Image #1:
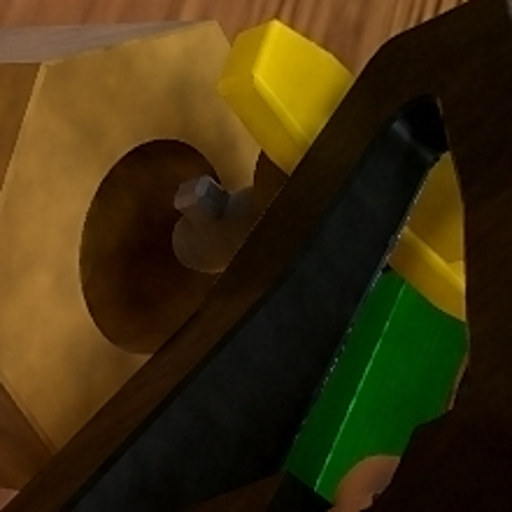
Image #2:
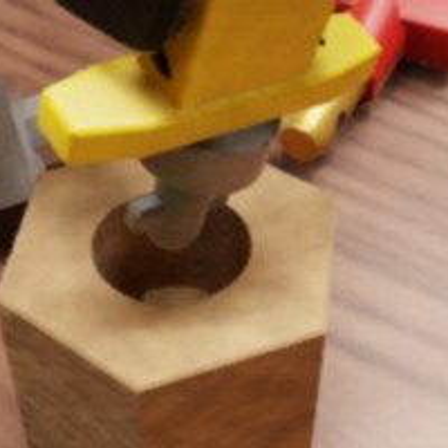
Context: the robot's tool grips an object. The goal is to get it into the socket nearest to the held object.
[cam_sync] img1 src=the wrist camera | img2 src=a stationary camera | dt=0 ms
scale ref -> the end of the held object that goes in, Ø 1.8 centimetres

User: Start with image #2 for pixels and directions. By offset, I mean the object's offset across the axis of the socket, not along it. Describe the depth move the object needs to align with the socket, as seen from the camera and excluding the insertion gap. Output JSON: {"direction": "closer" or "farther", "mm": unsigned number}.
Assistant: {"direction": "farther", "mm": 1.5}

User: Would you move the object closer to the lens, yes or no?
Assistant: No

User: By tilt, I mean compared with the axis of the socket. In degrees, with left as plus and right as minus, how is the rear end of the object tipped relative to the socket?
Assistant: -13.7°

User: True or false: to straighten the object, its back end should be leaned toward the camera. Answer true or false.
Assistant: false

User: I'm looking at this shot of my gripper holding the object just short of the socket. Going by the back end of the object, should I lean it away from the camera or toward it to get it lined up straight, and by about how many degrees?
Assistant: Away from the camera, 4.6°
